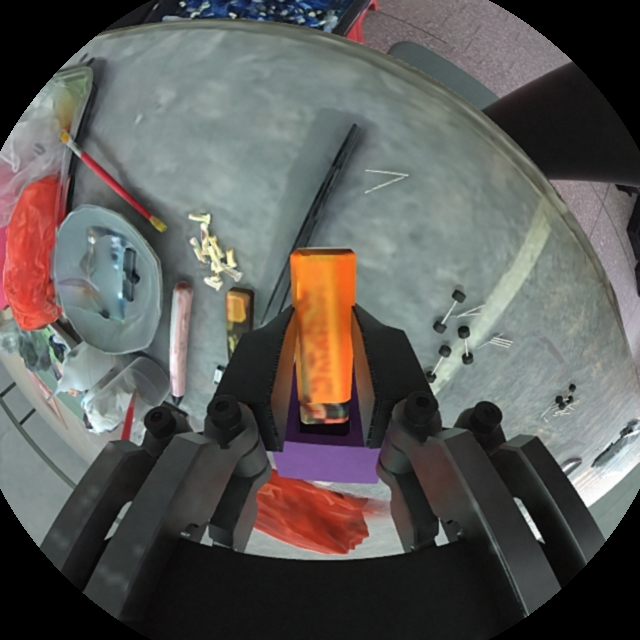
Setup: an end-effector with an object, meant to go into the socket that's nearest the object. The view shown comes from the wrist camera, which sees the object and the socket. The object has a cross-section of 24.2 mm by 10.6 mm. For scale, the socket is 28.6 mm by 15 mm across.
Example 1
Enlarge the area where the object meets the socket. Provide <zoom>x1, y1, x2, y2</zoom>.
<zoom>170, 230, 440, 500</zoom>
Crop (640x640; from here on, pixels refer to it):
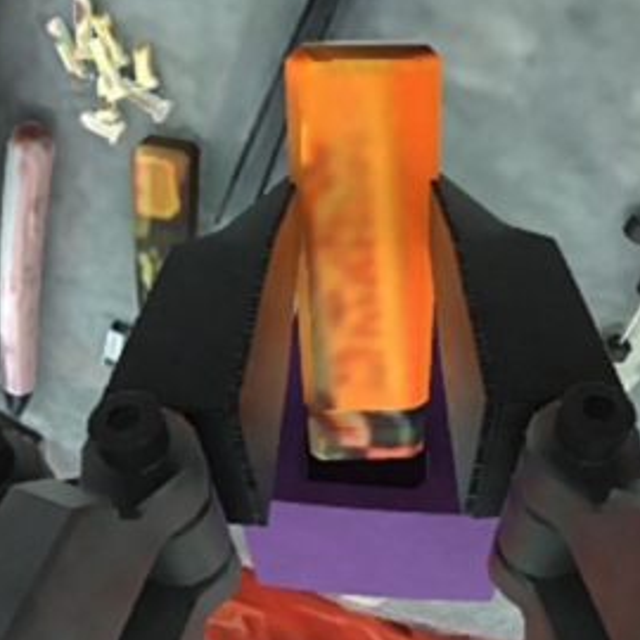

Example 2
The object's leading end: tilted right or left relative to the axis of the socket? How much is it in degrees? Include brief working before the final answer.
Leading end at x=366, y=448
50 mm back along its center line: x=364, y=232
If it were straight, that would be at x=366, y=244
The difference has a component of 1.5 px left
At about 5.93 px/mm, that's 1.5 / 5.93 = 0.3 mm
Its rear end leans asin(0.3 / 50) = 0° that way
=> 0°

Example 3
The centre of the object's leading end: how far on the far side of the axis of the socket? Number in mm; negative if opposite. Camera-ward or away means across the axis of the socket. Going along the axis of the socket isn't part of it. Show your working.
Leading end at x=366, y=448, socket at x=362, y=458
Gap along the axis ≈ 3.2 mm
Pushed straight in, it lands at x=366, y=457
Its miss has a component of 1.5 px farther from the camera
Scale that way ≈ 3.43 px/mm
Offset = 1.5 / 3.43 = 0.4 mm
=> 0.4

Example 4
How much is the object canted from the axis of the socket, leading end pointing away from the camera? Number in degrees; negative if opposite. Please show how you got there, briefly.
Leading end at x=366, y=448
50 mm back along its center line: x=364, y=232
If it were straight, that would be at x=366, y=244
The difference has a component of 14.2 px farther from the camera
At about 2.84 px/mm, that's 14.2 / 2.84 = 5.0 mm
Its rear end leans asin(5.0 / 50) = 6° that way, so its leading end points closer to the camera
=> -6

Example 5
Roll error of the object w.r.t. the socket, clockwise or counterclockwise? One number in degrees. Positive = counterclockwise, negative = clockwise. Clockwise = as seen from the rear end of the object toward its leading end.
8

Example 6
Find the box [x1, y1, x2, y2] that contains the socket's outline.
[295, 428, 429, 488]

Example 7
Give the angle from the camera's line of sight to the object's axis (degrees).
47

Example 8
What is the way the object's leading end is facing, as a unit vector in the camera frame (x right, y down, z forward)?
[0.01, 0.94, 0.35]

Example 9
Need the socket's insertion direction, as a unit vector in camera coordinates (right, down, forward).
[0.01, 0.90, 0.44]

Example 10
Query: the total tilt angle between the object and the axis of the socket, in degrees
6
